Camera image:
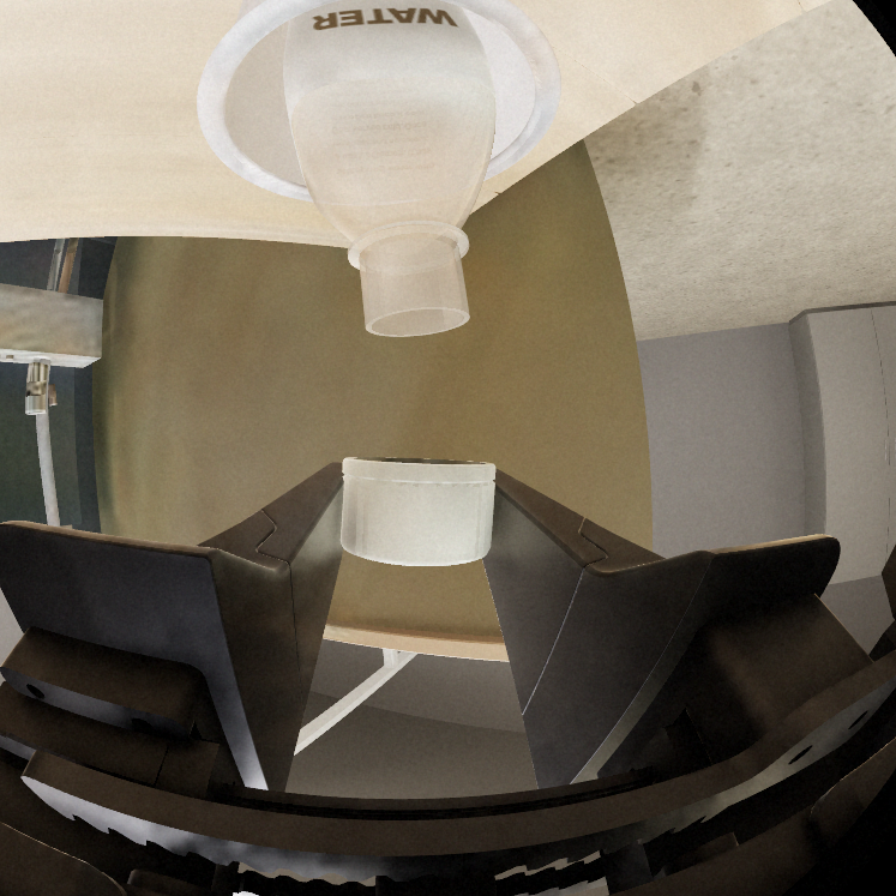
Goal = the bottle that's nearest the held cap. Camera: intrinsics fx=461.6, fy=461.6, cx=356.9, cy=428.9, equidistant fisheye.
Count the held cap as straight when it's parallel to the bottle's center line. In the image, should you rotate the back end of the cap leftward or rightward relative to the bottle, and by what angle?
Rightward, 7.3°
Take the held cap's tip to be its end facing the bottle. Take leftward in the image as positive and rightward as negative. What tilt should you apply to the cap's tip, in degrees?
7.3°
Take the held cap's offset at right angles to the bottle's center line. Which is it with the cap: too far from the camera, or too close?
Too close to the camera, 8.0 mm.
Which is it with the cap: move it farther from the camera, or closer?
Move it farther from the camera, 8.0 mm.
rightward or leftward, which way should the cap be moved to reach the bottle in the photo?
rightward
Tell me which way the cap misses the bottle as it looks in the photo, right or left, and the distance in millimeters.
Left, 2.7 millimeters
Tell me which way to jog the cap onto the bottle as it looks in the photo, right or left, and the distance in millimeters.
Right, 2.7 millimeters
